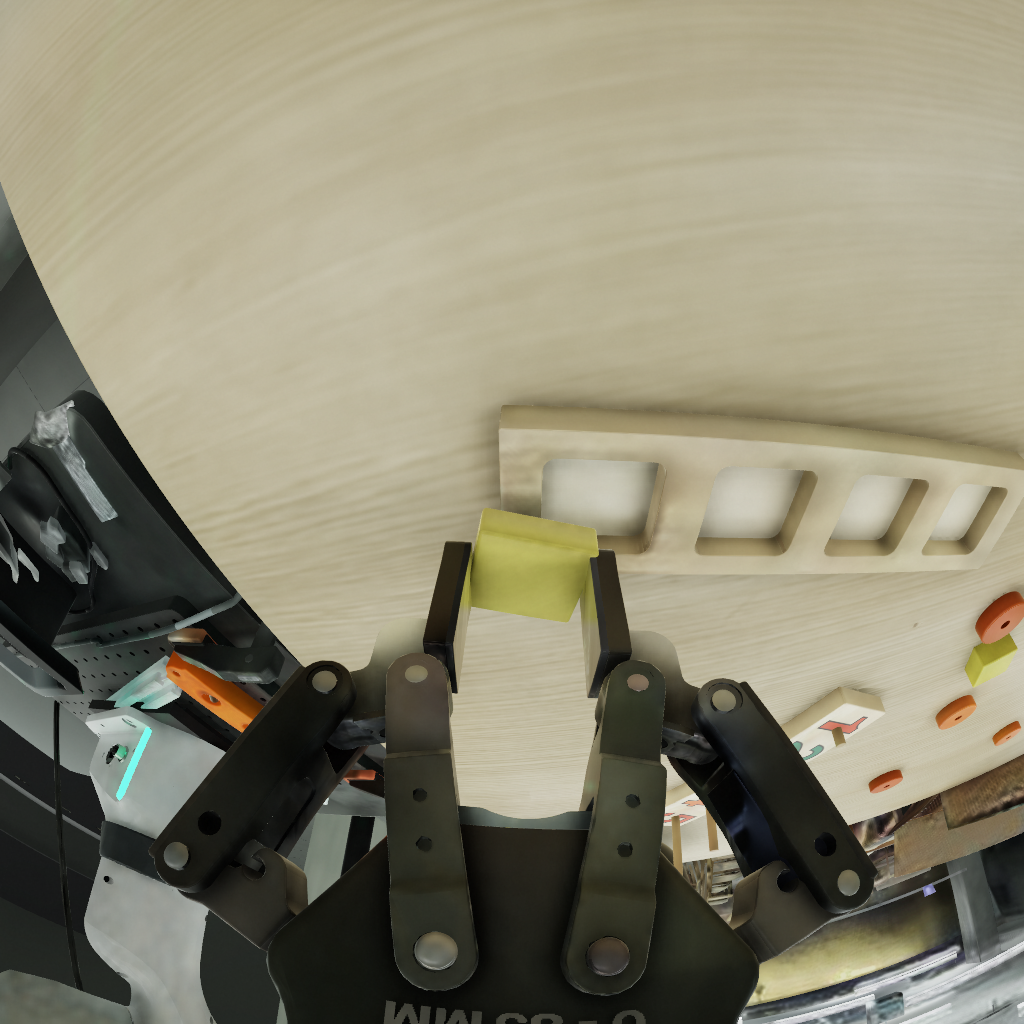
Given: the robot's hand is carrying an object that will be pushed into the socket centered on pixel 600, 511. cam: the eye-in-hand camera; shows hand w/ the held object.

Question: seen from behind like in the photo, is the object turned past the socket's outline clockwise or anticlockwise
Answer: clockwise

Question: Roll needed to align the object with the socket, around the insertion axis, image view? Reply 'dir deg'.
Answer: ccw 12

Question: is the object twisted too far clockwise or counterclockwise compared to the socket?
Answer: clockwise

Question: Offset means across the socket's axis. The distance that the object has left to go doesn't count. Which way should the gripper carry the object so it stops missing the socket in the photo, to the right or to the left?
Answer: It should carry it to the right.

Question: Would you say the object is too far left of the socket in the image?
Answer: Yes

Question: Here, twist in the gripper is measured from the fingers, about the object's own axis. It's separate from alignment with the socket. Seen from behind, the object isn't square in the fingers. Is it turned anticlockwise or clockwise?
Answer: clockwise

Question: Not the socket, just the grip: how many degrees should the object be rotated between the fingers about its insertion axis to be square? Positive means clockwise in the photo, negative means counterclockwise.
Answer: -10°

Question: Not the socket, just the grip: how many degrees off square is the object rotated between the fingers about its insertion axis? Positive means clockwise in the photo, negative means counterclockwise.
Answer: 10°

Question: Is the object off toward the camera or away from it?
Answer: away

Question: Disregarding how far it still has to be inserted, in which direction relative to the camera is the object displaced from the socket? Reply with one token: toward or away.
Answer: away
